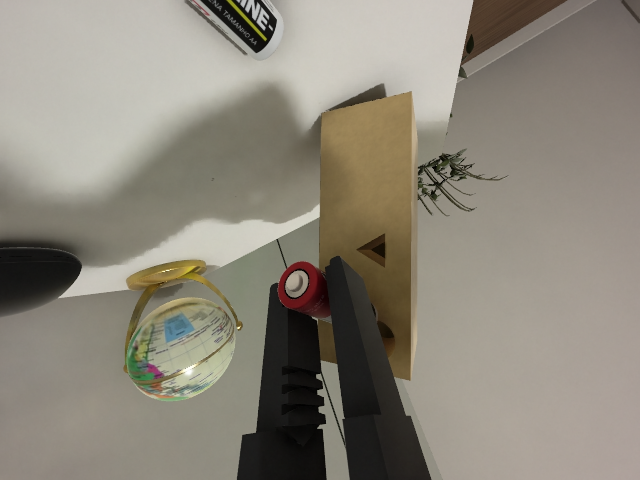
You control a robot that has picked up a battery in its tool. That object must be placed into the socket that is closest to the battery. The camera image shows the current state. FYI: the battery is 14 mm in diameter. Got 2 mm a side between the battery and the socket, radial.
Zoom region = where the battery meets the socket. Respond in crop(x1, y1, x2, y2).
crop(200, 230, 430, 460)
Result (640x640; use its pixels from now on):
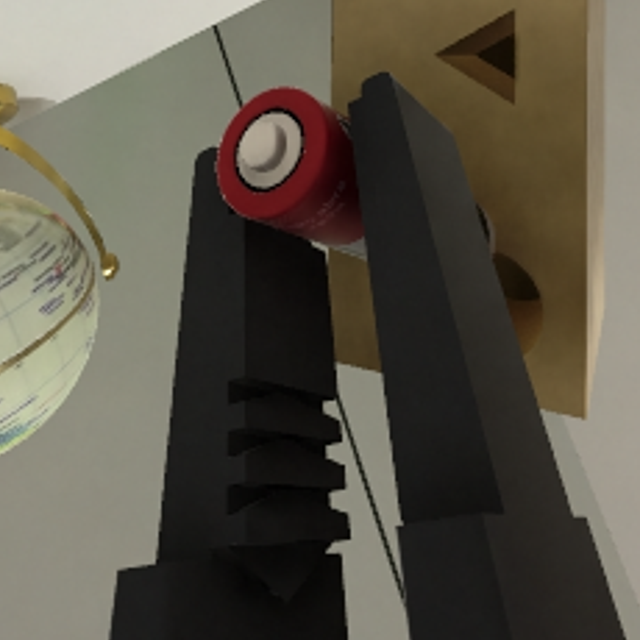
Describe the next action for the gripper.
Tilt the battery's back end 9° right and 23° down in the image, pivoting on its leading end. Move the battery 3.6 mm right and 11.1 mm down in the image. Then slide it straight in.
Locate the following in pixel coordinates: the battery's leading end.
[453, 241]
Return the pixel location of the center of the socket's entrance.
[485, 305]
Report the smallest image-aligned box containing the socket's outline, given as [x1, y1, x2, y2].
[430, 248, 543, 363]
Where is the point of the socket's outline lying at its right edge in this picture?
[543, 315]
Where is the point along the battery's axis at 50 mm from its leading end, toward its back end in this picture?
[261, 145]
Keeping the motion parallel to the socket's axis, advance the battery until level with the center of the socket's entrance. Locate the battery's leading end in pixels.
[462, 233]
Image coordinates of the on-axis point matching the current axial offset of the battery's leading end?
[477, 317]
